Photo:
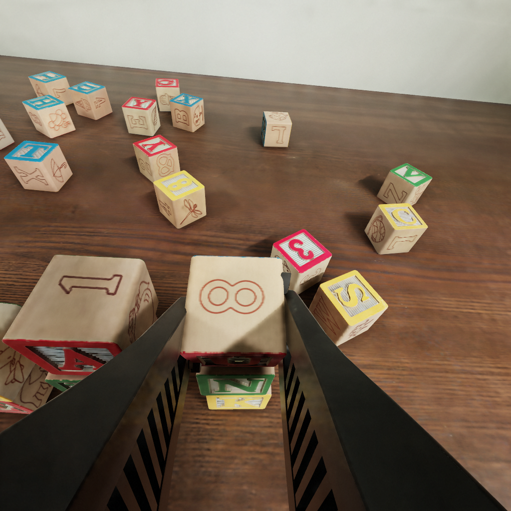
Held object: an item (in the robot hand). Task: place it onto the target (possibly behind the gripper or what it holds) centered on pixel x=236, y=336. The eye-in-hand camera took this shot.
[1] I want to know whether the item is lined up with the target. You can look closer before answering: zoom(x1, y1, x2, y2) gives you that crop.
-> zoom(150, 240, 340, 430)
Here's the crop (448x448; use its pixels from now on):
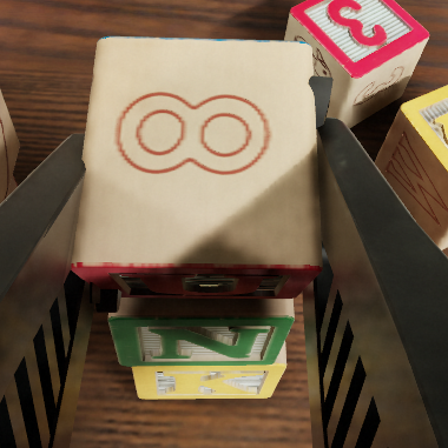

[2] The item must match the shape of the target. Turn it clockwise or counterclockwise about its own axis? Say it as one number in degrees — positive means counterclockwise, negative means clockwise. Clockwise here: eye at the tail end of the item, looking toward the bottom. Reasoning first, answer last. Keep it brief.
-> Across its bottom, its midline runs from (114,200) to (292,203)
Matched to the target, that would run from (113,201) to (292,201)
So it's rolled about 1° clockwise
Final answer: 1

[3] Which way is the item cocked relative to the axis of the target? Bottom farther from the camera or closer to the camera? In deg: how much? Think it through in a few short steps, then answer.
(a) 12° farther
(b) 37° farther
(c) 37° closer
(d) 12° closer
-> If it were straight, the item would be seen about 26° from end-on
It's seen about 14° from end-on
Its tail end leans 26 - 14 = 12° closer to the camera, so its bottom points farther from the camera
Final answer: a

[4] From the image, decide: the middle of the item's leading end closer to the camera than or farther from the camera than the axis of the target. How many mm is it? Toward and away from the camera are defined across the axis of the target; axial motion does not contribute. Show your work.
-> Bottom at (203,201), target at (204,226)
Gap along the axis ≈ 6.1 mm
Pushed straight on, it lands at (202,217)
Its miss has a component of 9.5 px farther from the camera
Scale that way ≈ 5.55 px/mm
Offset = 9.5 / 5.55 = 1.7 mm
Final answer: Farther, 1.7 mm

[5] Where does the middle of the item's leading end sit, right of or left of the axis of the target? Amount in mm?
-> Left, 0.4 mm

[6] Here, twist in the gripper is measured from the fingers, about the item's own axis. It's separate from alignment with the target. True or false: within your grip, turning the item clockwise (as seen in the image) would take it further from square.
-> True

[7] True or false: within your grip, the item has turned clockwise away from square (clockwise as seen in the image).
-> True

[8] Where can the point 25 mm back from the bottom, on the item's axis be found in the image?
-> (201,154)

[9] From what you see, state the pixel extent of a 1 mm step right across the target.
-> 5.9

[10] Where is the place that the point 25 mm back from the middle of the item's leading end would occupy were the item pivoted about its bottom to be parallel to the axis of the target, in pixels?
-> (210,119)
